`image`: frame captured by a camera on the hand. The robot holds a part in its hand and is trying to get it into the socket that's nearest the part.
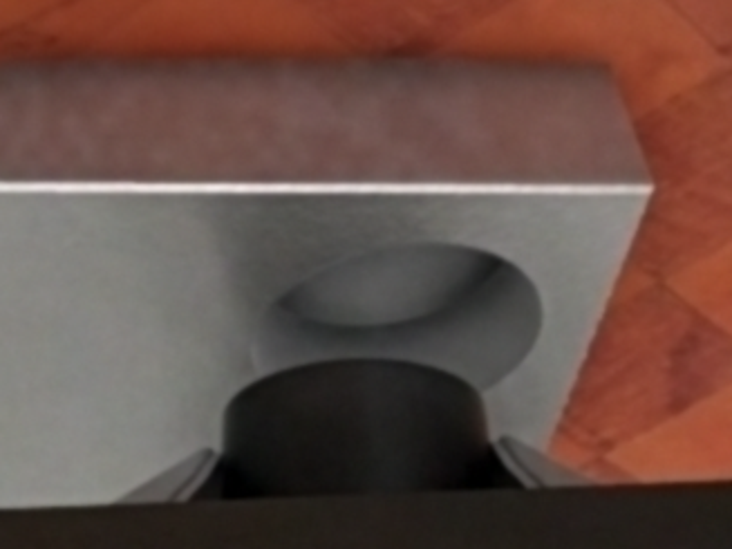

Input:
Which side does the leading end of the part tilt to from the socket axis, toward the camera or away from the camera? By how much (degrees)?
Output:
Toward, 8 deg

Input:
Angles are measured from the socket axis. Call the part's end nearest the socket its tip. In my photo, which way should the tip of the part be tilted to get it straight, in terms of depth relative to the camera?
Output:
Away from the camera

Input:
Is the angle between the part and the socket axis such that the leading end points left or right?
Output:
Right

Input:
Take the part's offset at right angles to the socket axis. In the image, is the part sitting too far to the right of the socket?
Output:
No

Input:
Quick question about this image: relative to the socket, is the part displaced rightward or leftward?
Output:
It's displaced leftward.

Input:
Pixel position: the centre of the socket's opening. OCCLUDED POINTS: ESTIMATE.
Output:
(398, 336)

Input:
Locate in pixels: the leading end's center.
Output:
(354, 415)

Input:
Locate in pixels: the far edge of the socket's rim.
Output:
(409, 417)

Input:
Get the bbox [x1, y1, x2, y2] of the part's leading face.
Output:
[221, 355, 486, 468]

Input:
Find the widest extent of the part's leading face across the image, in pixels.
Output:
265 px

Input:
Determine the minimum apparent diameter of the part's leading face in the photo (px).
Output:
111 px

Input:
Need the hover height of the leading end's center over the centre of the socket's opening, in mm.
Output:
8.7 mm

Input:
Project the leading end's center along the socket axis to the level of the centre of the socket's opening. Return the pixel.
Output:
(344, 345)

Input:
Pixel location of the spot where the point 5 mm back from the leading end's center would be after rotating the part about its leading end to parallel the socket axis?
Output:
(359, 458)

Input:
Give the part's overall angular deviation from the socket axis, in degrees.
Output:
10 deg
